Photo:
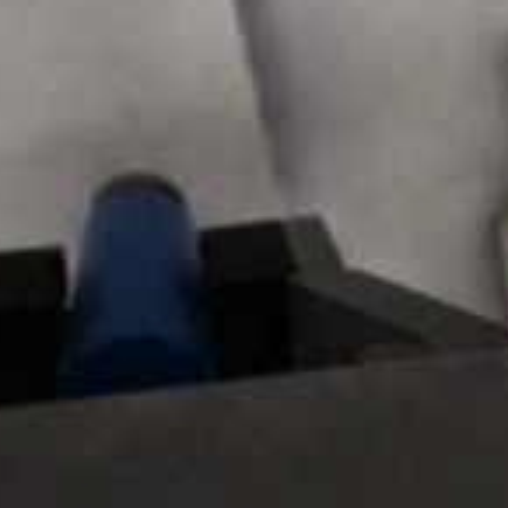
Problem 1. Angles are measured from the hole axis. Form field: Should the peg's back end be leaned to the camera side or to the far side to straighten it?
The back end should be leaned 6.2° to the far side.
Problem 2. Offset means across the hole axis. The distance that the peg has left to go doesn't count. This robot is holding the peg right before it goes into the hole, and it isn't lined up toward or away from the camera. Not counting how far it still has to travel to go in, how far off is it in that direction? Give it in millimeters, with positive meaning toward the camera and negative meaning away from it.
+10 mm
